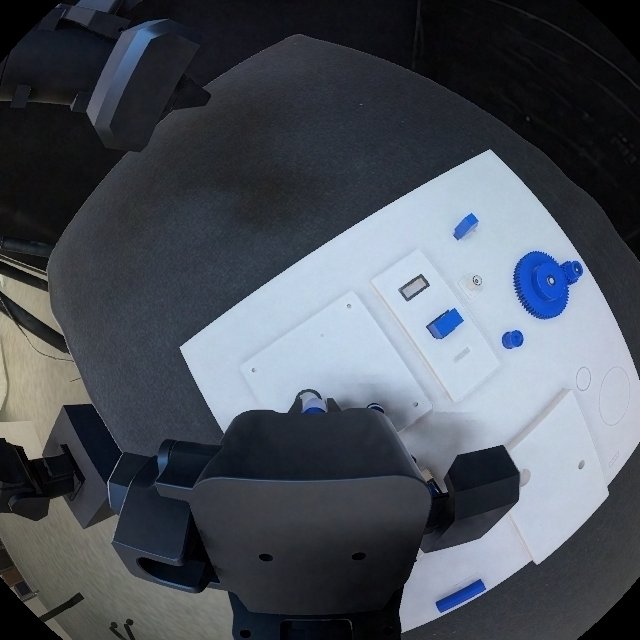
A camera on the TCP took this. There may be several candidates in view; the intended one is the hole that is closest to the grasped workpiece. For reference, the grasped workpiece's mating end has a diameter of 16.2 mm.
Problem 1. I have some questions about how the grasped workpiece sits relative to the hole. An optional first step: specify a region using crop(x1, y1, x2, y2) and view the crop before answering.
crop(260, 370, 360, 470)
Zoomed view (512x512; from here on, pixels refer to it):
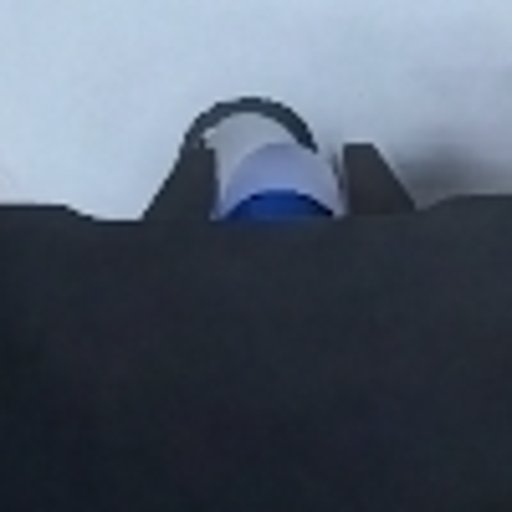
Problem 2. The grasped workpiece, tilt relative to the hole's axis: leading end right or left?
Left
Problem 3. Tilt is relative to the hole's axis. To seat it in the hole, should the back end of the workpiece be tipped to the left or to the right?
left
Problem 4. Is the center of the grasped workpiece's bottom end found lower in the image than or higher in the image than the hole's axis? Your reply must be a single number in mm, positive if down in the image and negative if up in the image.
3
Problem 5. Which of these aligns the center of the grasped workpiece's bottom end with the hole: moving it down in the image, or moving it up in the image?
Up
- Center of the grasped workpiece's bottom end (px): (282, 196)
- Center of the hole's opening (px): (248, 171)
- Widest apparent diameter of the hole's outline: 116 px
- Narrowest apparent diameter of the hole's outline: 112 px
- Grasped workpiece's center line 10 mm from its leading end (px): (282, 207)
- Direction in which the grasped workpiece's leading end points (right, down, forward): [-0.01, 0.17, 0.99]
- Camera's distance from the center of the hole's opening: 21.6 cm
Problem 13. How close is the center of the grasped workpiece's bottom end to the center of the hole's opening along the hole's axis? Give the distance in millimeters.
Unclear when looking along the axis: about 0 to 20 mm. A look from the side would help.
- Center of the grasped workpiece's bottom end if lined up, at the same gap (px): (242, 174)
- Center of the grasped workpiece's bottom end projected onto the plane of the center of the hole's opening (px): (287, 192)
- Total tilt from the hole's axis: 8°
